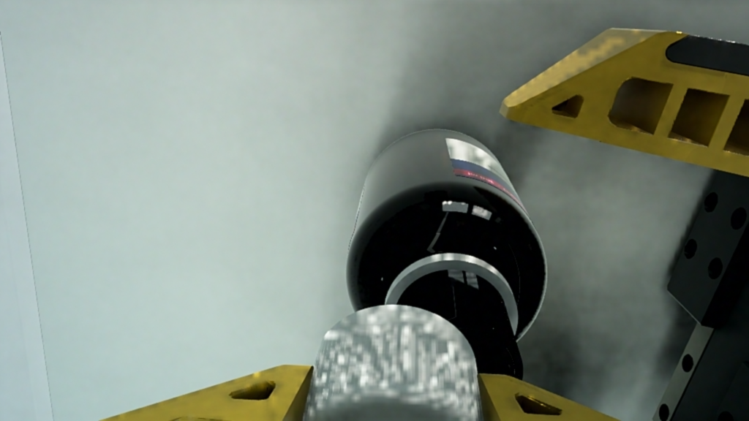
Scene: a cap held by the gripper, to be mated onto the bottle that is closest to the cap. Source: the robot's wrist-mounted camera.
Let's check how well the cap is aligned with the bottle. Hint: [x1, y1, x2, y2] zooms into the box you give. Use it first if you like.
[160, 31, 550, 421]
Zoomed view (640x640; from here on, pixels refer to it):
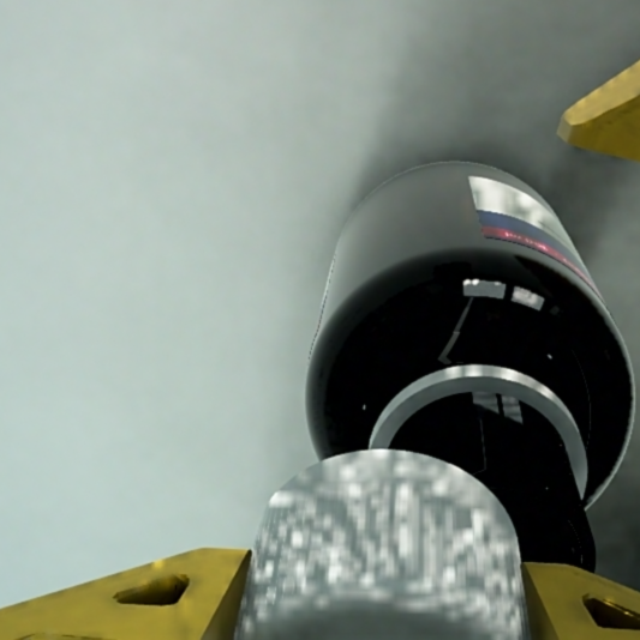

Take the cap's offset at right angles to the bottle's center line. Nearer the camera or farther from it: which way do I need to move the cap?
Farther from it.

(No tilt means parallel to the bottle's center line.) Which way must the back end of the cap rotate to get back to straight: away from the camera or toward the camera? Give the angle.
Toward the camera, 6°
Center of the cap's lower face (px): (385,555)
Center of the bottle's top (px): (487,562)
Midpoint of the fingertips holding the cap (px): (383,597)
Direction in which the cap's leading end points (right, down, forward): [0.06, -0.45, 0.89]
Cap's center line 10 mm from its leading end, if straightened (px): (383,620)
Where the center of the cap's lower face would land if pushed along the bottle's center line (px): (386,535)
